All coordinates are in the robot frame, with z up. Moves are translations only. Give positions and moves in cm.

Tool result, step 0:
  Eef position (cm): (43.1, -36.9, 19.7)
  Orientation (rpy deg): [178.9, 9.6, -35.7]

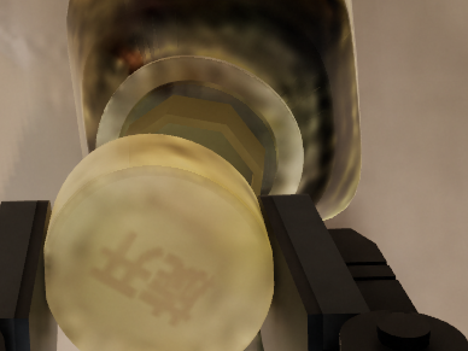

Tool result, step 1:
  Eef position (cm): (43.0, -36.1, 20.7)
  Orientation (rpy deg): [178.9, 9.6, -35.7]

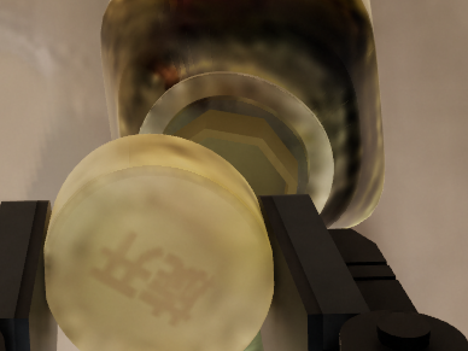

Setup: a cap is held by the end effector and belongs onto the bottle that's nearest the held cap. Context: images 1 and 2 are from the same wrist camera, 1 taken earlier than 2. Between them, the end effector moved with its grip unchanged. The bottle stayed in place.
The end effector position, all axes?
(43.0, -36.1, 20.7)

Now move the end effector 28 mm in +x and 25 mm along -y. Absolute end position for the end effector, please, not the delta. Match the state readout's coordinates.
(45.8, -38.6, 20.7)

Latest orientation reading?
[178.9, 9.6, -35.7]

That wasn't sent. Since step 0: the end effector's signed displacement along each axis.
(-0.1, 0.8, 1.0)
